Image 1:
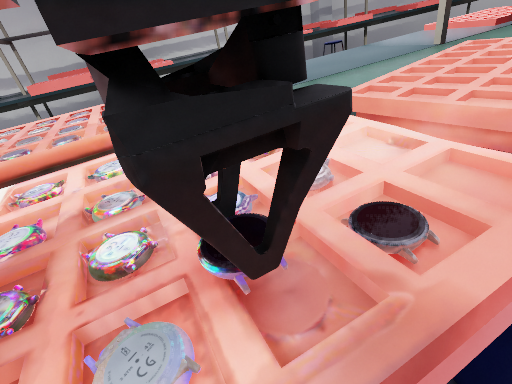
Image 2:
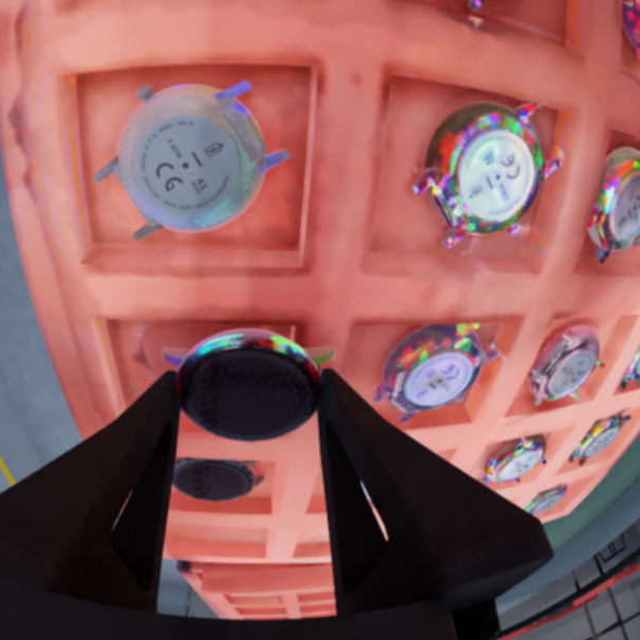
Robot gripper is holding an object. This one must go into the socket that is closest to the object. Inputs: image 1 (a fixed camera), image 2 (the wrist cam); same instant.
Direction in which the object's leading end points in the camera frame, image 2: [0.02, -0.46, 0.89]

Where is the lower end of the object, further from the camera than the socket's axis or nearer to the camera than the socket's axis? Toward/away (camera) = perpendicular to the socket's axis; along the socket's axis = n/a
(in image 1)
Further

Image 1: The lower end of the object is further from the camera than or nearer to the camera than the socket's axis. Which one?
Further
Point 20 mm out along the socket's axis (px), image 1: x=288, y=247
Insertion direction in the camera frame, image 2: [0.02, -0.48, 0.88]
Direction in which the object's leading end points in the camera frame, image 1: [0.19, 0.83, 0.52]

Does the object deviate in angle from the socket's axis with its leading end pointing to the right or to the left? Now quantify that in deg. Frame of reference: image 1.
Right, 1 deg
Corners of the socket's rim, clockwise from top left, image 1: x=217, y=261, x=299, y=221, x=390, y=296, x=281, y=370
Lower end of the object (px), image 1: x=242, y=252
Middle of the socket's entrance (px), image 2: x=193, y=384

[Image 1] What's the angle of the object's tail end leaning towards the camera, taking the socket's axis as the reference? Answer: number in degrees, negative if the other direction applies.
0

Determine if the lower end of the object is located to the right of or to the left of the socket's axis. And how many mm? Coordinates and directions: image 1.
Left, 22.4 mm

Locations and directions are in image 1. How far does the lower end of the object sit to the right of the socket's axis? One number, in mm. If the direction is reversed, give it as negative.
-22.4
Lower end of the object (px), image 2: x=249, y=374
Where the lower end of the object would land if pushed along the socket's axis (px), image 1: x=246, y=267
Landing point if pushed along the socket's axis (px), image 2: x=250, y=352
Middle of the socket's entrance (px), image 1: x=292, y=276
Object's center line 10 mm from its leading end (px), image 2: x=248, y=397
